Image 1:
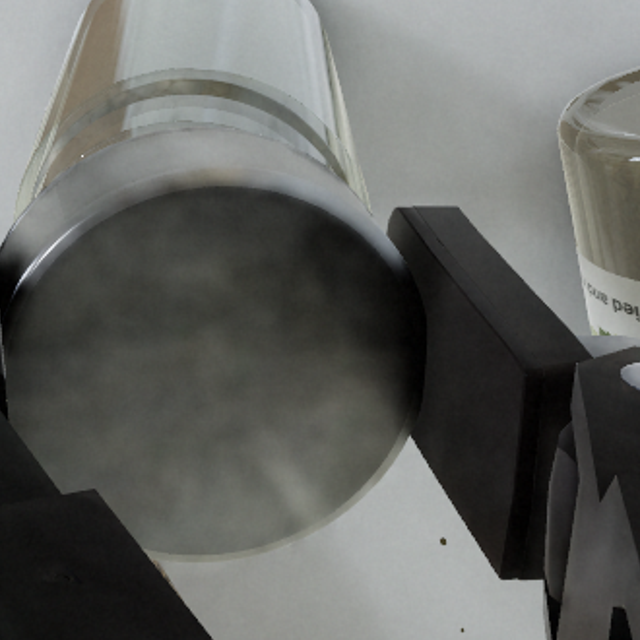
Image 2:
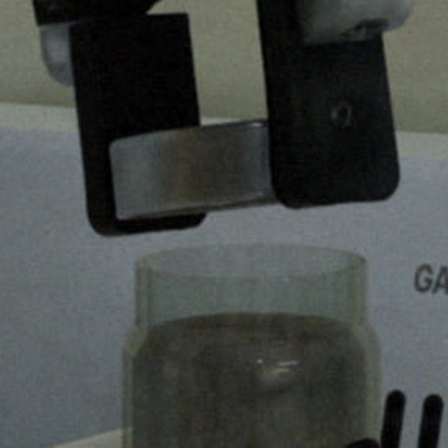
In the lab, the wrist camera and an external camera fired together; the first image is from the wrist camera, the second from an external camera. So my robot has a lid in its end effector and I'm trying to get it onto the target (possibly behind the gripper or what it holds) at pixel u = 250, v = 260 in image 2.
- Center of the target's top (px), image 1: [186, 284]
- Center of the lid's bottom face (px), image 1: [187, 320]
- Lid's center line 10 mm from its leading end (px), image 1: [205, 364]
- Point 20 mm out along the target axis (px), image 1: [182, 362]
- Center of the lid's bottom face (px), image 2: [250, 204]
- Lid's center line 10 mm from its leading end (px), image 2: [243, 144]
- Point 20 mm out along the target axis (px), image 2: [250, 141]
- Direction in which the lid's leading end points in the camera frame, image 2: [0.12, 0.99, -0.08]
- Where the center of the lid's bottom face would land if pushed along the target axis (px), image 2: [250, 260]
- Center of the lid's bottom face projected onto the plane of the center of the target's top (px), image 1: [189, 286]
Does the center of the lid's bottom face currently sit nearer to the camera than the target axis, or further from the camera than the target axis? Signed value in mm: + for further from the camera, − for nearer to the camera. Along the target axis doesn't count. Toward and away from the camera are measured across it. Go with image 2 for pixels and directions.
+0.4
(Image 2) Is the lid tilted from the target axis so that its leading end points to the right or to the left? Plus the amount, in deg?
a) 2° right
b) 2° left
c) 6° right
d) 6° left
c
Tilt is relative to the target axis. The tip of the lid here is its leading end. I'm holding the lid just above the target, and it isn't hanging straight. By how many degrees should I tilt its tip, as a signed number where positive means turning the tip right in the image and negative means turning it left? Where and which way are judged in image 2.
-6°
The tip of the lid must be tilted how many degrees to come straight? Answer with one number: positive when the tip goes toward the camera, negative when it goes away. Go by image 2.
-10°
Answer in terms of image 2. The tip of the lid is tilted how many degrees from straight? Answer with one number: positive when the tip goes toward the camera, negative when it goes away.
+10°
